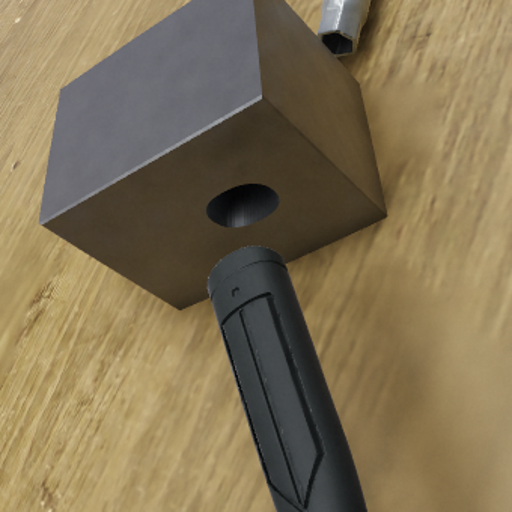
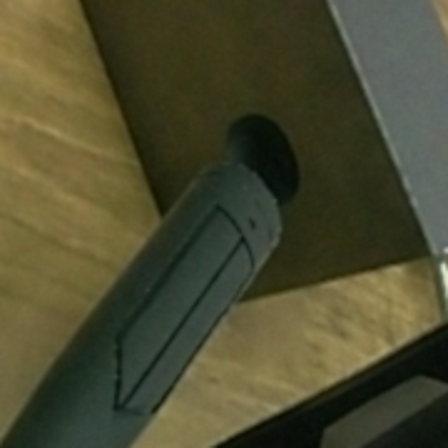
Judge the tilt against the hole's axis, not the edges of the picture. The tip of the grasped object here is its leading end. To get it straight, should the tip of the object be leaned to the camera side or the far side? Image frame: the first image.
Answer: Lean it 6° to the camera side.
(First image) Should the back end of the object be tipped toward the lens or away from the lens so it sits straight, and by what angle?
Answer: Away from the lens, 6°
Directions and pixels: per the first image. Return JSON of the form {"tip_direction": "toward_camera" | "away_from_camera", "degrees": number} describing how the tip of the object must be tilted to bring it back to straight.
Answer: {"tip_direction": "toward_camera", "degrees": 6}
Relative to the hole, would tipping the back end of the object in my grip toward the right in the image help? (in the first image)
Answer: No
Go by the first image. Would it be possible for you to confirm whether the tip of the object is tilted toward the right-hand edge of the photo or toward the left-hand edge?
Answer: It is tilted toward the left-hand edge.
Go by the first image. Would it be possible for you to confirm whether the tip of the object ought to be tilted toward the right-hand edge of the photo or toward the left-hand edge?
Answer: It ought to be tilted toward the right-hand edge.
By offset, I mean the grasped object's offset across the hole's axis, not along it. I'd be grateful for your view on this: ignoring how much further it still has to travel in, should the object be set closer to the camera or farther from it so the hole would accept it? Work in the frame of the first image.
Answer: farther
